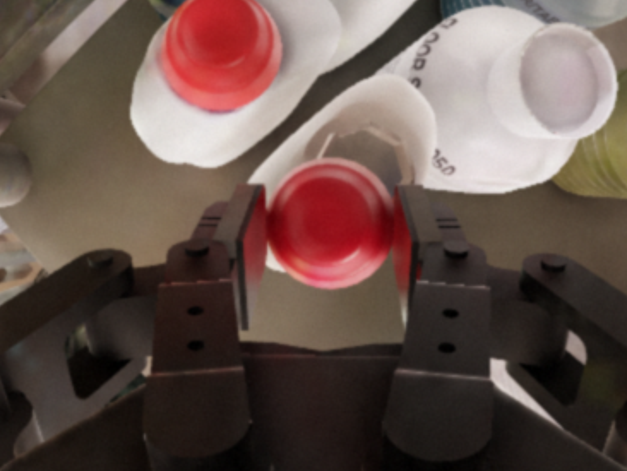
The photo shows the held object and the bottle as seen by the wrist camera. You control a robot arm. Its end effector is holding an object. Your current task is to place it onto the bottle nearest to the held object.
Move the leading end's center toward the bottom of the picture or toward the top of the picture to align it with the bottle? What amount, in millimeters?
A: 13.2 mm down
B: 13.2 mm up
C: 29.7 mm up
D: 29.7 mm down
B

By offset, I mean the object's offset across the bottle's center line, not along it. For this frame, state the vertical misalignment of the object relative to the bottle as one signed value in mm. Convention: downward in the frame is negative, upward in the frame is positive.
-13.2 mm

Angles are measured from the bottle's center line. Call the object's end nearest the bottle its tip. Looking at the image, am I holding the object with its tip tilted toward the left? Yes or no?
No

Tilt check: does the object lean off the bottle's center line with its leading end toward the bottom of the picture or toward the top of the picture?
Down

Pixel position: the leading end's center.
(330, 223)

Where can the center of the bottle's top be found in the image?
(367, 173)

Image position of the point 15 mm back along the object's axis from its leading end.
(328, 222)

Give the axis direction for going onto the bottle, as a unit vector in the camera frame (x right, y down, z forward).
[-0.11, -0.01, 0.99]

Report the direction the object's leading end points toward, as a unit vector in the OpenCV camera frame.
[0.05, 0.09, 1.00]

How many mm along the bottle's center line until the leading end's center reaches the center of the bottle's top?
Unclear when looking along the axis: probably 0 to 8 mm. A look from the side would settle it.

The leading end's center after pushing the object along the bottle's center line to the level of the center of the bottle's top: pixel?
(328, 221)
